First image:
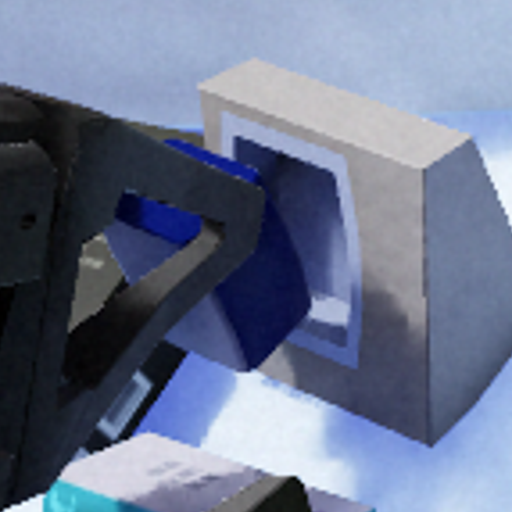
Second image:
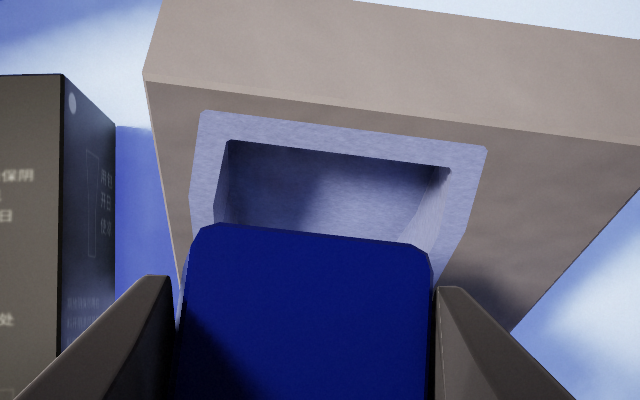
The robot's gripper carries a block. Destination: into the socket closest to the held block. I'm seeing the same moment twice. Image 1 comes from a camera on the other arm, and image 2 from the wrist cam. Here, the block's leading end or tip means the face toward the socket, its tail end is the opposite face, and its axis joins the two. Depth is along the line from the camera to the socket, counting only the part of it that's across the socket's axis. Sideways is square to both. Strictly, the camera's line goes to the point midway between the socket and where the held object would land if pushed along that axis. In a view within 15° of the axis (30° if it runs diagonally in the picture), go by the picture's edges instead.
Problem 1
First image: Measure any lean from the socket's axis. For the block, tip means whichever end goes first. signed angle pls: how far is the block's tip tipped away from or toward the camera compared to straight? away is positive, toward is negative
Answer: -11°
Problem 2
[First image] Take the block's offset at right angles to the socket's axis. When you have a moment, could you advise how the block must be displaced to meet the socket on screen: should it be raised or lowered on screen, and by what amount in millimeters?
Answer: Lowered, 10.1 mm
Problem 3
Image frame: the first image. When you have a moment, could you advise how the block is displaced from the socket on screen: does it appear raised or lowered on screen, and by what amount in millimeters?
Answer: Raised, 10.1 mm
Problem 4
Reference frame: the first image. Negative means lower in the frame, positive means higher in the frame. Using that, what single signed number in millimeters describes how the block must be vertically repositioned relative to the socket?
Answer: -10.1 mm
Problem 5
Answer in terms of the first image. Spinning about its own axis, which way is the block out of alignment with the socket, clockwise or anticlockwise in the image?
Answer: It's out clockwise.
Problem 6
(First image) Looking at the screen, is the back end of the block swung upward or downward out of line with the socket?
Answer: downward
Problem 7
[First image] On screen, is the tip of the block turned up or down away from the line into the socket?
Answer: up
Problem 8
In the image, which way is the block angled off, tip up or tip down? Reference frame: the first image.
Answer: Tip up
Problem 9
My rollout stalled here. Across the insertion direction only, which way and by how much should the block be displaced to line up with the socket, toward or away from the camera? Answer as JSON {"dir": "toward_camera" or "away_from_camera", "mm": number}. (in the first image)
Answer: {"dir": "away_from_camera", "mm": 5.0}
